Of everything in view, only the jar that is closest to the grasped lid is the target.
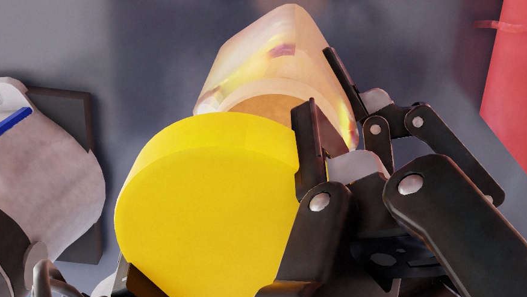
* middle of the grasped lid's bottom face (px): (233, 204)
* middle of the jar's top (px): (274, 156)
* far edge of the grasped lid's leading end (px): (226, 276)
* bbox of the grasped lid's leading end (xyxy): [129, 111, 338, 277]
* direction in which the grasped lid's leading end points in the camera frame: [0.05, -0.57, 0.82]
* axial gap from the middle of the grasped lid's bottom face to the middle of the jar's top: 54 mm
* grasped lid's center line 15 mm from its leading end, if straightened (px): (227, 236)
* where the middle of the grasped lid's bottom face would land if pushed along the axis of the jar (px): (249, 125)
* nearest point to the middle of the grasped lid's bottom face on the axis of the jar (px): (268, 241)
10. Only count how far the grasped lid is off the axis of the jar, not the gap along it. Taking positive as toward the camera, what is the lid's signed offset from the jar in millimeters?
+11 mm
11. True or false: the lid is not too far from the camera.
True
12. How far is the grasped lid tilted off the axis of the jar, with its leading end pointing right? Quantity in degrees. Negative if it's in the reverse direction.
0.1
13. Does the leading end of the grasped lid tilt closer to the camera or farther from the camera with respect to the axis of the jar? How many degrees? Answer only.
closer, 5.5°
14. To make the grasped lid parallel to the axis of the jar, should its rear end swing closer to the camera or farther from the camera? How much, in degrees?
closer, 5.5°
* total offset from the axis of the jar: 16 mm
